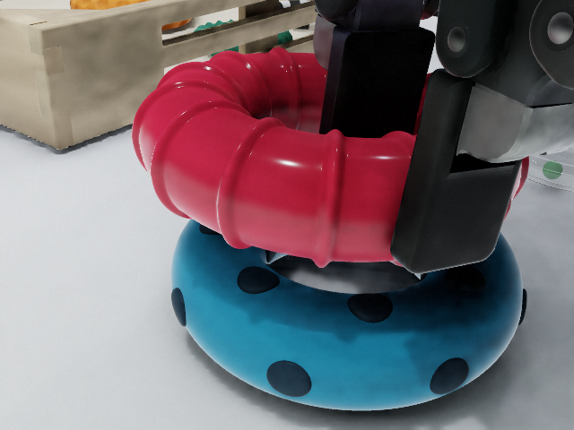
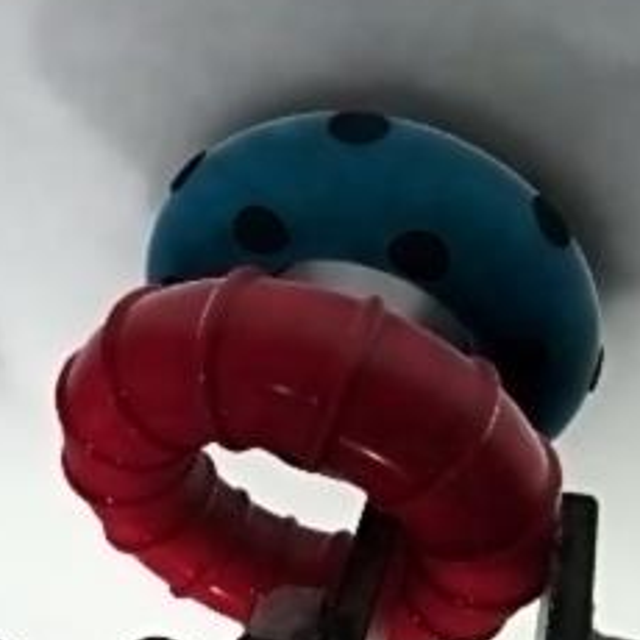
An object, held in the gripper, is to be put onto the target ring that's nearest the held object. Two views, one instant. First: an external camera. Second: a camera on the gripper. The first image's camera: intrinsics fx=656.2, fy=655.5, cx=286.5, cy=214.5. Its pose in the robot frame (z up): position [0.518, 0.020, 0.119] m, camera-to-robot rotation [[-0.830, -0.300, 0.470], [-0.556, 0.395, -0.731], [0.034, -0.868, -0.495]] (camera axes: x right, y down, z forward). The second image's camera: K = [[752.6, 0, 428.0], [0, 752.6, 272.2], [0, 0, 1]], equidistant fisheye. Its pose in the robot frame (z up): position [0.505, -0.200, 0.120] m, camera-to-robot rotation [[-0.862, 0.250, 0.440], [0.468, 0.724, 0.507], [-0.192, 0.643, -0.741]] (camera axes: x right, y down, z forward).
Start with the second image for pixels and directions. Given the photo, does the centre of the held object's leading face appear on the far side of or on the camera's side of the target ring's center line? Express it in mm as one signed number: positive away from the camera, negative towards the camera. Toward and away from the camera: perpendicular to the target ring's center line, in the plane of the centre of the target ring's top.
7.7

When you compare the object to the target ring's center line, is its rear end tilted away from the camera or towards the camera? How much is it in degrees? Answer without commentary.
3 deg towards

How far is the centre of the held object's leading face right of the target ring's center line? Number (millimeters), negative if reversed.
-0.3

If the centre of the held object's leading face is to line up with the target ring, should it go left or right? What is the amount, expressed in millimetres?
0.3 mm right
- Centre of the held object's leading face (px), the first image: (322, 190)
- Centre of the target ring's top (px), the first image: (348, 221)
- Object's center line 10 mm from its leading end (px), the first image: (326, 155)
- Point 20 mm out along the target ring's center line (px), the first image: (354, 155)
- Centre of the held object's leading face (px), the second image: (321, 440)
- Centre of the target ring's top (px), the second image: (344, 380)
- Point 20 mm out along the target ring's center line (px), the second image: (315, 462)
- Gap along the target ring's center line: 9.9 mm
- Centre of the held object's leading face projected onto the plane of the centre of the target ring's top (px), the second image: (335, 402)
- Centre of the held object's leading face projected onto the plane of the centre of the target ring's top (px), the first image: (320, 223)
